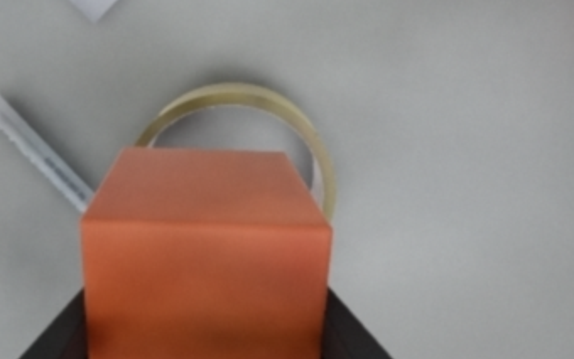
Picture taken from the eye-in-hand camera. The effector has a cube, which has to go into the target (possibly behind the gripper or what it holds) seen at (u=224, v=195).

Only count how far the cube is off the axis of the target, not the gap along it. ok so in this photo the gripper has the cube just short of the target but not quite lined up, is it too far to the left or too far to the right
too far to the left
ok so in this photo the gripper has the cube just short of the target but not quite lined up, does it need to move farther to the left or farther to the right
farther to the right
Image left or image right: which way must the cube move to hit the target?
Image right
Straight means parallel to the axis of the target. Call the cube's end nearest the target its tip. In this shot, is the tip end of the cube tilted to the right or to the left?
It's tilted to the left.
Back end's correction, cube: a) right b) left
b
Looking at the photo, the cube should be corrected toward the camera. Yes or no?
No
